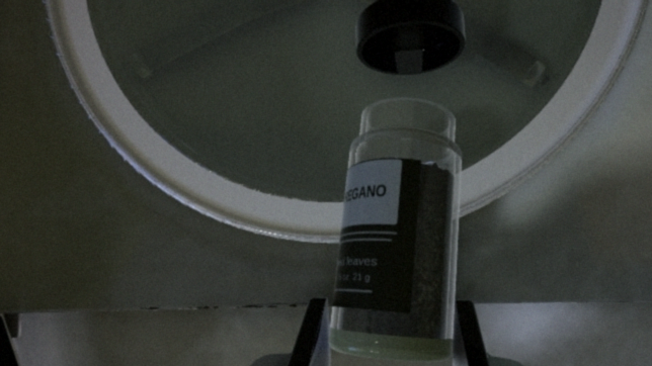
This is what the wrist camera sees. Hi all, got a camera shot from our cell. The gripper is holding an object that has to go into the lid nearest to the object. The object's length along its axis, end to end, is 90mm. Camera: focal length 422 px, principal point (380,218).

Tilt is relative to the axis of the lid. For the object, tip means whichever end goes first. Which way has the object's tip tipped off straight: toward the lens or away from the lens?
Away from the lens, by 7°.
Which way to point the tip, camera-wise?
Toward the camera.
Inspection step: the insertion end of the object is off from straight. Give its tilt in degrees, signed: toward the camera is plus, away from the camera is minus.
-7°
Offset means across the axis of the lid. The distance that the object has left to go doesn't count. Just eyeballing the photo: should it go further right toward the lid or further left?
It should go further right.
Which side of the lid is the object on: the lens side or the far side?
the lens side
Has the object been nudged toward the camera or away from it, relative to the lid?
Toward it
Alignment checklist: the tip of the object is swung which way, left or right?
right
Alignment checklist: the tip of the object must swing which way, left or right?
left
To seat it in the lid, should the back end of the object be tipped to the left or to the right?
right
